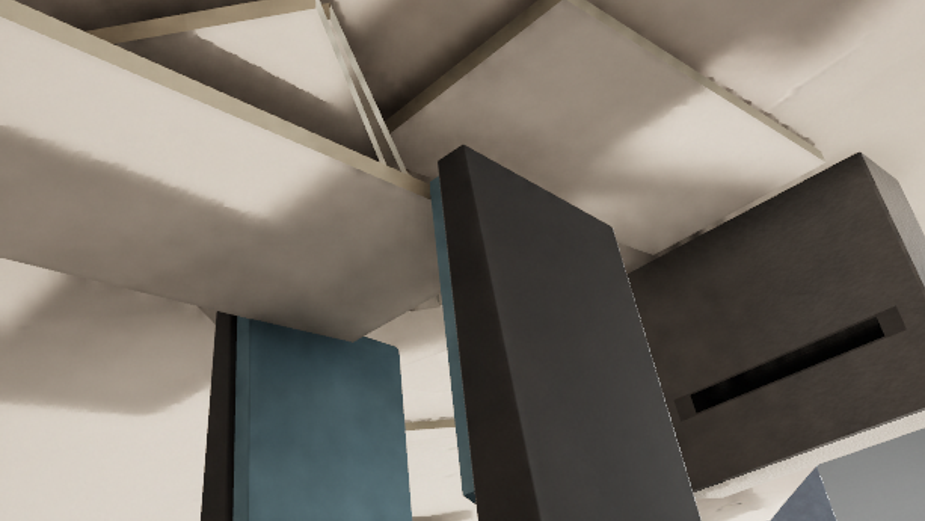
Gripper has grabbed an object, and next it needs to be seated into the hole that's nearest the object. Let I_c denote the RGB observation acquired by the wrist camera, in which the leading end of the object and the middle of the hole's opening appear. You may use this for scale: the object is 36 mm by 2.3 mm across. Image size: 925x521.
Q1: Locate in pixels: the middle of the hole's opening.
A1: [781, 367]
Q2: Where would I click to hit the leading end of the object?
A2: [433, 289]
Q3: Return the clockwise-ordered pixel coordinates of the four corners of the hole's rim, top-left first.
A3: [690, 395], [876, 316], [884, 336], [696, 413]
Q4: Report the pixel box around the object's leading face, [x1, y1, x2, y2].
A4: [349, 227, 530, 343]
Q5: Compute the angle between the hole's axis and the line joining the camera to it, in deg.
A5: 24
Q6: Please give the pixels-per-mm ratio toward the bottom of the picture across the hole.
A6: 5.6
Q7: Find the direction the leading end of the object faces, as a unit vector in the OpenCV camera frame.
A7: [0.65, 0.25, 0.71]
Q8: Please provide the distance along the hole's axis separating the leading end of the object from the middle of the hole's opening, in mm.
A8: 66.6
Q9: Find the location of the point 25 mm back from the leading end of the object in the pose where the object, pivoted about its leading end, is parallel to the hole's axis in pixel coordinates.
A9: [293, 259]
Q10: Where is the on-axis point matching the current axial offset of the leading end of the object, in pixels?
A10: [563, 322]
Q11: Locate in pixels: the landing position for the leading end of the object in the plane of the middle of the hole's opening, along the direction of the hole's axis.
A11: [667, 339]
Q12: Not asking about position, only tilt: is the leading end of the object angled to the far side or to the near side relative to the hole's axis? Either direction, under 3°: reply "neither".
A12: neither
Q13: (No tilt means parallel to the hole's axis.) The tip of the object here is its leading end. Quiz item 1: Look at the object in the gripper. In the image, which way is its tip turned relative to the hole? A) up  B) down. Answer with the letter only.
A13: B
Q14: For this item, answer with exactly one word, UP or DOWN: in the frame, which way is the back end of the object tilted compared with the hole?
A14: UP
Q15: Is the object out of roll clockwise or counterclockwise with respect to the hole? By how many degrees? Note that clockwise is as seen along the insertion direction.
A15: 1° clockwise
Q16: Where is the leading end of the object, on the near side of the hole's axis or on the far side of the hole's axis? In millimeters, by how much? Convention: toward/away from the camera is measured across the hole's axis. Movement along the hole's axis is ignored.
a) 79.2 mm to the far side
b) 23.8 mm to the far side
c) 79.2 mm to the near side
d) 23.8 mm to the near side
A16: b
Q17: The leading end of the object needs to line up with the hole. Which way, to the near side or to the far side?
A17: Near side
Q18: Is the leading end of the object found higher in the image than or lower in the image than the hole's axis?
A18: Higher
